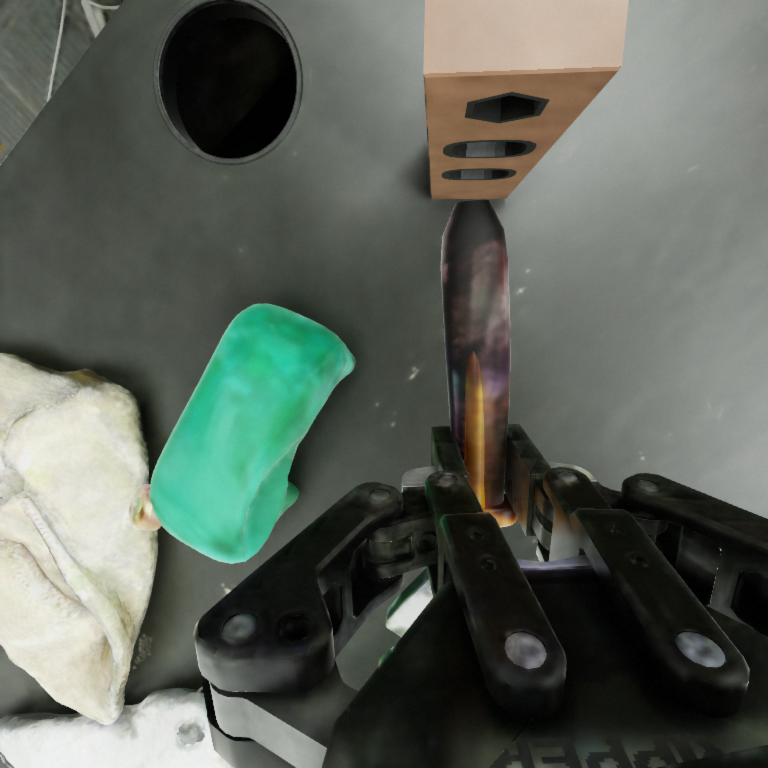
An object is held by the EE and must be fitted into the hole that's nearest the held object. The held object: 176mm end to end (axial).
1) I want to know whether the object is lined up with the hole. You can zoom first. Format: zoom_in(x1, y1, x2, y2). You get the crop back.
zoom_in(280, 100, 620, 440)
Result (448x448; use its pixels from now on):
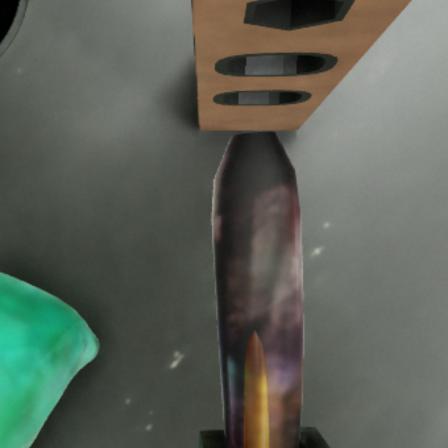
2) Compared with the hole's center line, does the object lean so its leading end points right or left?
Left
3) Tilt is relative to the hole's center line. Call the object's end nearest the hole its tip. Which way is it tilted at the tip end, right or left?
left
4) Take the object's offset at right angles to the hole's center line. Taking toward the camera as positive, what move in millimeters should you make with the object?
-3.6 mm
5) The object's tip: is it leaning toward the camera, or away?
away
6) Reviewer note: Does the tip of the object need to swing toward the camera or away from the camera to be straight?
The tip needs to swing 3° toward the camera.
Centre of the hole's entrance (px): (274, 65)
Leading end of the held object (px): (253, 134)
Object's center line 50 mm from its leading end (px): (254, 338)
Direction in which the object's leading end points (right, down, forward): [-0.03, -0.99, -0.16]
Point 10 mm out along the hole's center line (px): (272, 109)
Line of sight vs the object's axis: 78°
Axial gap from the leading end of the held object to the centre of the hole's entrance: 16.3 mm
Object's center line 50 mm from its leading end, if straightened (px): (244, 337)
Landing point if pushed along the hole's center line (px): (257, 62)
